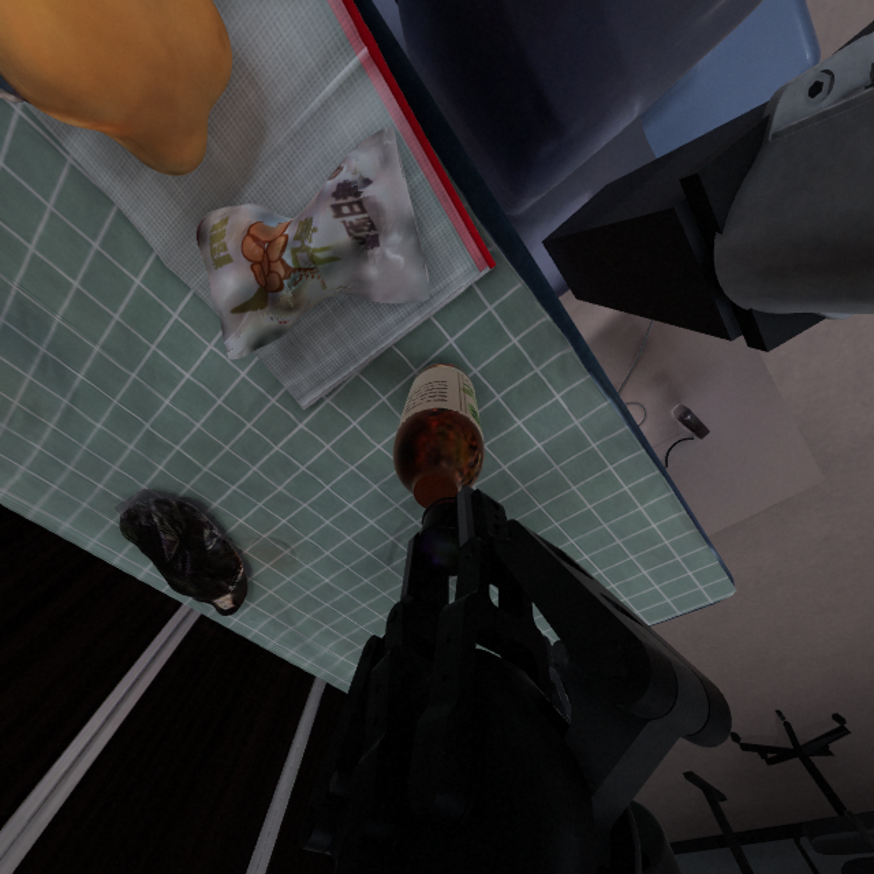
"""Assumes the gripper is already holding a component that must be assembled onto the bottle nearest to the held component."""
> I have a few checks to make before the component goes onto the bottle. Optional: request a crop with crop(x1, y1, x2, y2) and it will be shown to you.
crop(390, 440, 530, 580)
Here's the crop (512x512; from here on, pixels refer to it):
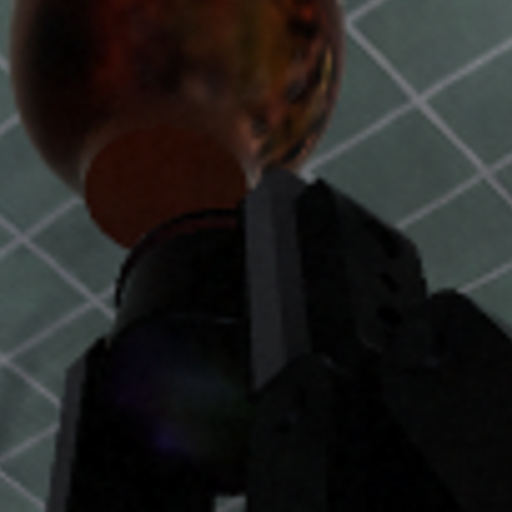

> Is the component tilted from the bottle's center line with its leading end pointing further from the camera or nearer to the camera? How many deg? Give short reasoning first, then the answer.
Leading end at (232, 307)
20 mm back along its center line: (211, 405)
If it were straight, that would be at (234, 419)
The difference has a component of 10.6 px nearer to the camera
At about 5.56 px/mm, that's 10.6 / 5.56 = 1.9 mm
Its tail end leans asin(1.9 / 20) = 5° that way, so its leading end points further from the camera
So: further, 5°

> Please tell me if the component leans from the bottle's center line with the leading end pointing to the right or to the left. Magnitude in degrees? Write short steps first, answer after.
Leading end at (232, 307)
20 mm back along its center line: (211, 405)
If it were straight, that would be at (234, 419)
The difference has a component of 22.8 px to the left
At about 7.93 px/mm, that's 22.8 / 7.93 = 2.9 mm
Its tail end leans asin(2.9 / 20) = 8° that way, so its leading end points to the right
So: right, 8°

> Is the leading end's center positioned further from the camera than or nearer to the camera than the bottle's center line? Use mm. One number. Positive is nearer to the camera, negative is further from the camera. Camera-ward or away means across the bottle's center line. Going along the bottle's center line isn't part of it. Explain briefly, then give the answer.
Leading end at (232, 307), bottle at (166, 194)
Gap along the axis ≈ 22.7 mm
Pushed straight on, it lands at (231, 206)
Its miss has a component of 10.0 px further from the camera
Scale that way ≈ 4.98 px/mm
Offset = 10.0 / 4.98 = 2.0 mm
So: -2.0
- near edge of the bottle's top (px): (167, 125)
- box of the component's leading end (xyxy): [117, 207, 351, 401]
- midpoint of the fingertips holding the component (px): (224, 329)
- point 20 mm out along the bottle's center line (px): (160, 281)
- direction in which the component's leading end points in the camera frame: [0.18, -0.38, 0.91]
